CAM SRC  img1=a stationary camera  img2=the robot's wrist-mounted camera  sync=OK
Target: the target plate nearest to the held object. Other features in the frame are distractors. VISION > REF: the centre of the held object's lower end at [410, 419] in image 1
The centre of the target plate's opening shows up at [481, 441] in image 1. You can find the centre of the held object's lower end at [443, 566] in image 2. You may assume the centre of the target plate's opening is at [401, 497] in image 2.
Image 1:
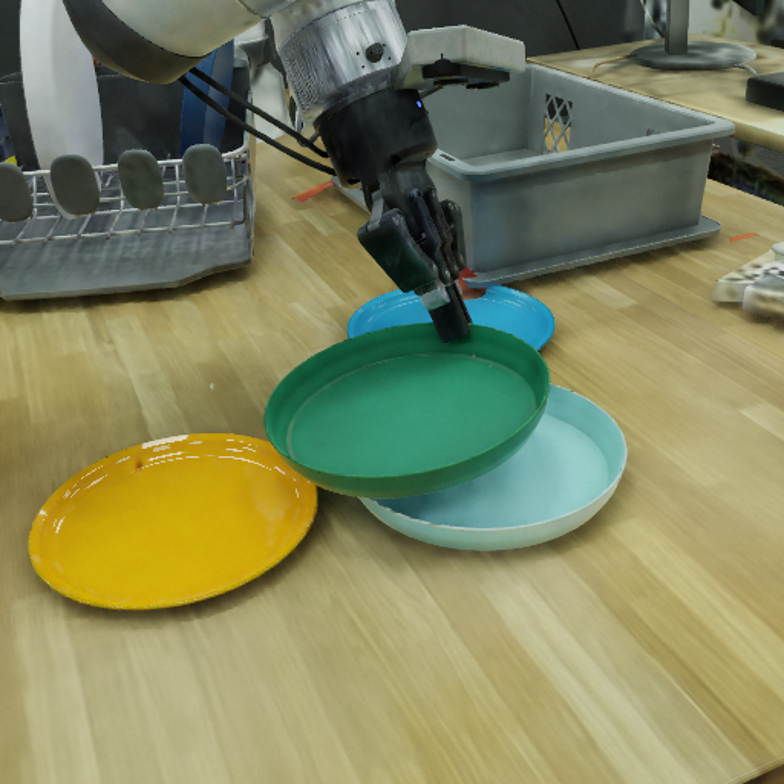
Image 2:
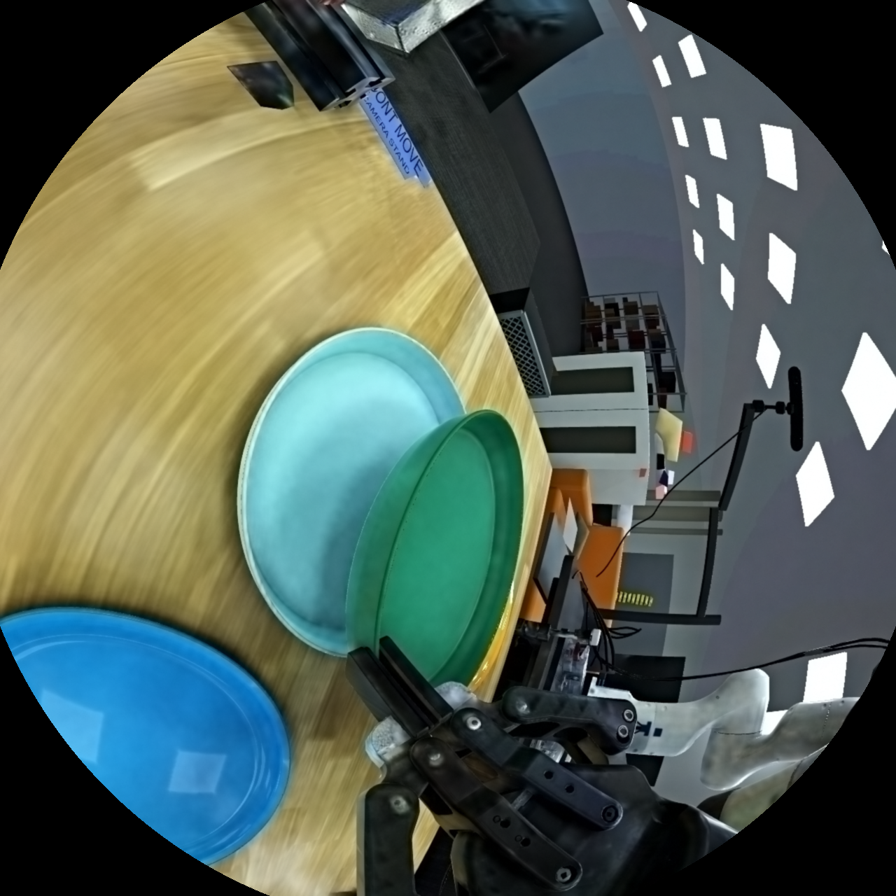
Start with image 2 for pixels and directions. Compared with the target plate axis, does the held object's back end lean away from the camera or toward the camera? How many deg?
away, 6 deg
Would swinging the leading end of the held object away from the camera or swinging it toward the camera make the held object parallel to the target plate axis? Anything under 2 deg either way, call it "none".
away
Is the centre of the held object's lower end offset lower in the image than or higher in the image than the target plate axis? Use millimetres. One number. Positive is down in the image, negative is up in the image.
35.3
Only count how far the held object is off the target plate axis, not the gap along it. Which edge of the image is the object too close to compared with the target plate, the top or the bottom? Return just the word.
bottom
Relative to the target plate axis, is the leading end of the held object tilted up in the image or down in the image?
up
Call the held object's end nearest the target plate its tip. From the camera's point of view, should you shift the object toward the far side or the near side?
The near side
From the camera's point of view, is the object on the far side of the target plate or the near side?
The far side
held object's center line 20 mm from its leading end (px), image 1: [405, 393]
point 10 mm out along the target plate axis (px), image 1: [481, 428]
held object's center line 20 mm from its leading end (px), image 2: [474, 574]
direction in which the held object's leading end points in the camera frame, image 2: [-0.89, -0.09, 0.45]
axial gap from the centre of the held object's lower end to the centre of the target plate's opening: 15.9 mm
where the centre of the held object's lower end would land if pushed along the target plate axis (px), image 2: [421, 562]
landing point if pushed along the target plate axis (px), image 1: [411, 440]
